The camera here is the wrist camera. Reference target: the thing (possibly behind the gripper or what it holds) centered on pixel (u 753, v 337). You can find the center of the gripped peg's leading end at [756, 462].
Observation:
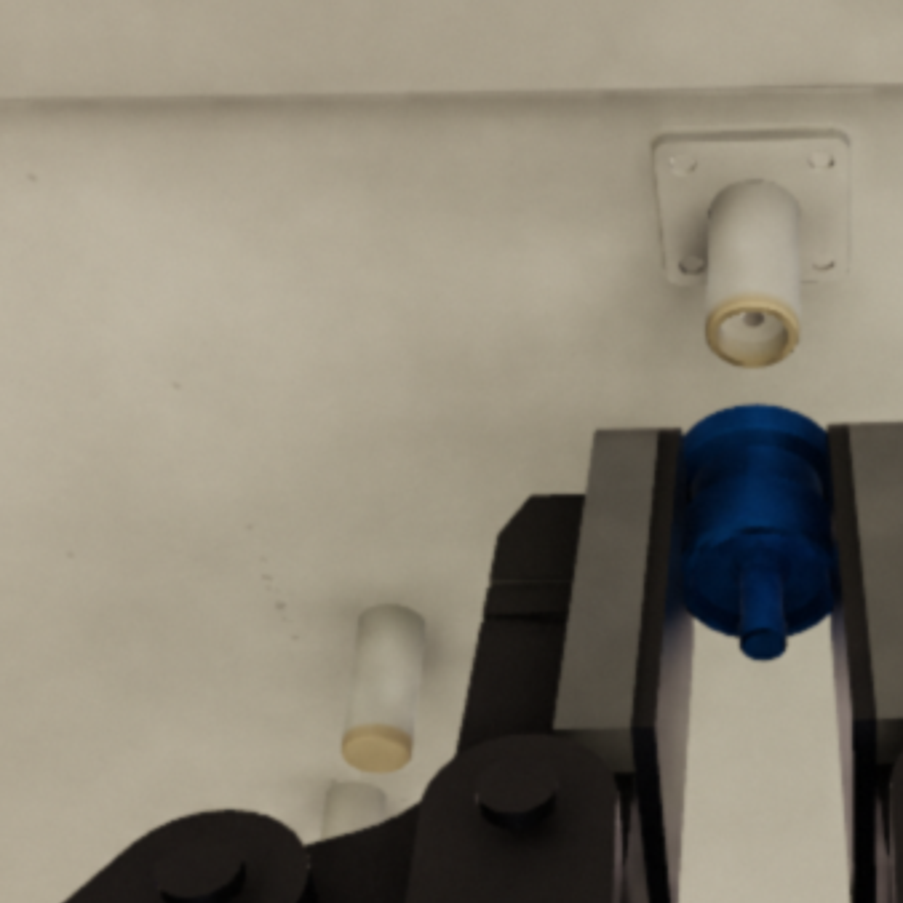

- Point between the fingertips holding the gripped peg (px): [759, 569]
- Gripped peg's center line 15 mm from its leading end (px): [759, 586]
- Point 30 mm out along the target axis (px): [758, 621]
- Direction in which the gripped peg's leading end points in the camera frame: [-0.06, -0.68, 0.73]
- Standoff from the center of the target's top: 10.0 mm
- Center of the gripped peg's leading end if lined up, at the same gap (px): [755, 425]
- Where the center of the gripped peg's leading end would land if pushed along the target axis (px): [755, 375]

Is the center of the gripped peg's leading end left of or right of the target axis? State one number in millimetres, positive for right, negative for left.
0.1

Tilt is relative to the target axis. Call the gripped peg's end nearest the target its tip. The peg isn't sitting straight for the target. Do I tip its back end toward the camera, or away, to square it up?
Away

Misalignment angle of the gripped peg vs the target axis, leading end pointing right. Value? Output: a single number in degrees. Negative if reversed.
0

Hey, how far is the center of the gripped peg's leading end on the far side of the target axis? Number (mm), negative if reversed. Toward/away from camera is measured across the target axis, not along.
4.7

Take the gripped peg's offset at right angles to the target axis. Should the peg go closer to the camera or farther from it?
Closer
